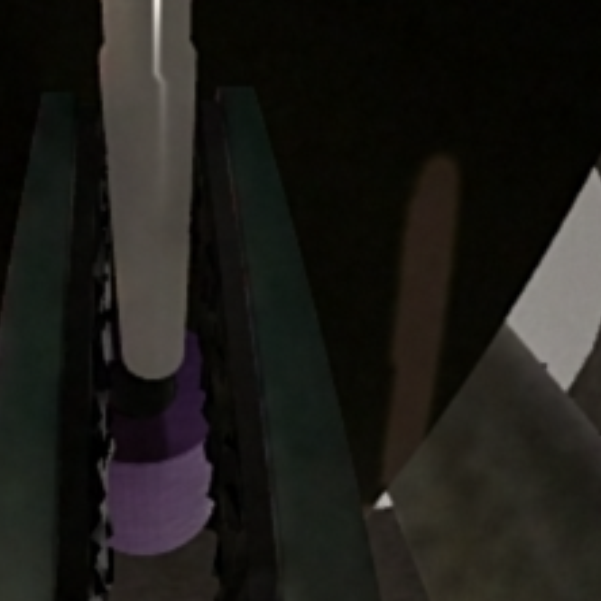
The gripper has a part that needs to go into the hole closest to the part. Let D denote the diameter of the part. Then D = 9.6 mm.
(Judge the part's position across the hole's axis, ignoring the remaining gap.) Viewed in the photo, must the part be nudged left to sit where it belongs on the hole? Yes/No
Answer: Yes
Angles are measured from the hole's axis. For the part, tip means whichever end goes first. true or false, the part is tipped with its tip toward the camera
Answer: false
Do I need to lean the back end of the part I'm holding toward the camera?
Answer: No.
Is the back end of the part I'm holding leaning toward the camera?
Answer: Yes.
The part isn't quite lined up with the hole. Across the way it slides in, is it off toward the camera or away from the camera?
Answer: away
